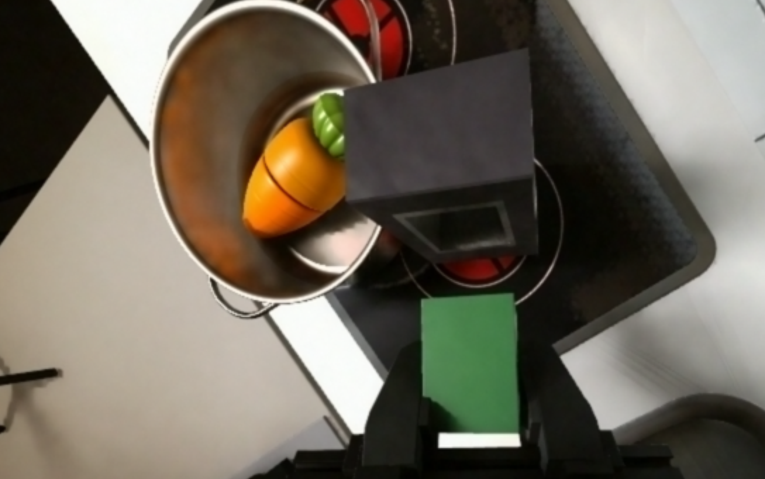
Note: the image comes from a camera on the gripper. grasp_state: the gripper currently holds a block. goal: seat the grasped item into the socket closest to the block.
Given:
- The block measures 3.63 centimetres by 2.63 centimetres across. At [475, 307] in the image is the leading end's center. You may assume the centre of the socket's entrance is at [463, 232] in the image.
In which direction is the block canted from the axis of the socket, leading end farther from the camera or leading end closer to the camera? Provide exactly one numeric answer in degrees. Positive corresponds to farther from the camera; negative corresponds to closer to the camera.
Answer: 5

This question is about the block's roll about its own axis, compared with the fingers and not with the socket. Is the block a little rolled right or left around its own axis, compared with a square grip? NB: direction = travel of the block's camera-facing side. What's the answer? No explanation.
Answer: left

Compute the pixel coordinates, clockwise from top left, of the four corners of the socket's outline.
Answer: [403, 217], [496, 206], [509, 243], [440, 250]

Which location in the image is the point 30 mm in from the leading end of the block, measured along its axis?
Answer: [478, 398]

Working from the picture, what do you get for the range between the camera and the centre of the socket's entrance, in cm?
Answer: 12.0 cm

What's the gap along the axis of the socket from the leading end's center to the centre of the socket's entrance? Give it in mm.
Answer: 25.5 mm

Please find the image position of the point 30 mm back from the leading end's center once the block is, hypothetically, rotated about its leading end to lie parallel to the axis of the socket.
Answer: [478, 398]

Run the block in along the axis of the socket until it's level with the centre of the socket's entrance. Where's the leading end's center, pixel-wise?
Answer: [472, 231]

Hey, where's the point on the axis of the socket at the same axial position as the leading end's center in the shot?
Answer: [466, 307]

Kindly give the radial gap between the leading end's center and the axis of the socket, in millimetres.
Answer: 3.2 mm
